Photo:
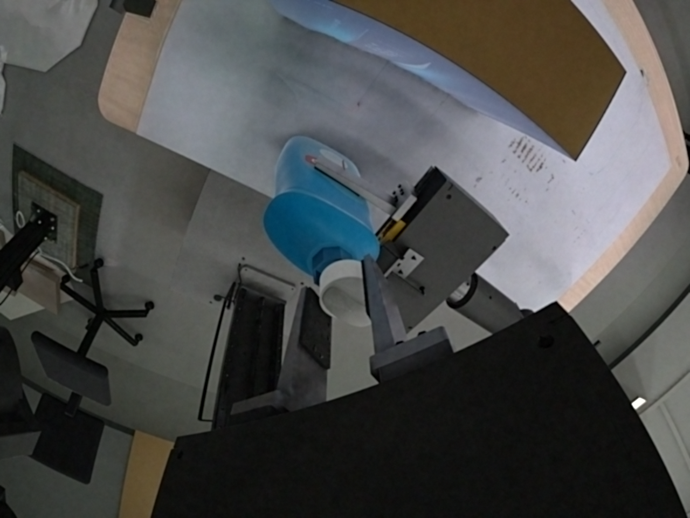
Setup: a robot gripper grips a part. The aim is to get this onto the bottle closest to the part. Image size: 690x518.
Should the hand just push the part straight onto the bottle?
Not yet. Shift the part 7.3 mm left and 1.7 mm closer to the camera. Then guide it straight on.

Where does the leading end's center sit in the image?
(346,281)

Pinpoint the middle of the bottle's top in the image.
(333,275)

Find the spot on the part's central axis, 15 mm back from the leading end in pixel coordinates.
(348,298)

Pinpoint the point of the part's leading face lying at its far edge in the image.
(348,300)

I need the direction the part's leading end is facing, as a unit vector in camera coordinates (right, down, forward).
[-0.08, -0.60, 0.80]

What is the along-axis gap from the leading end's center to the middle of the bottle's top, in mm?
4.3

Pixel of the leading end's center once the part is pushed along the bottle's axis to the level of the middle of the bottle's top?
(345,276)

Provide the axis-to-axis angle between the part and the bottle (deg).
1
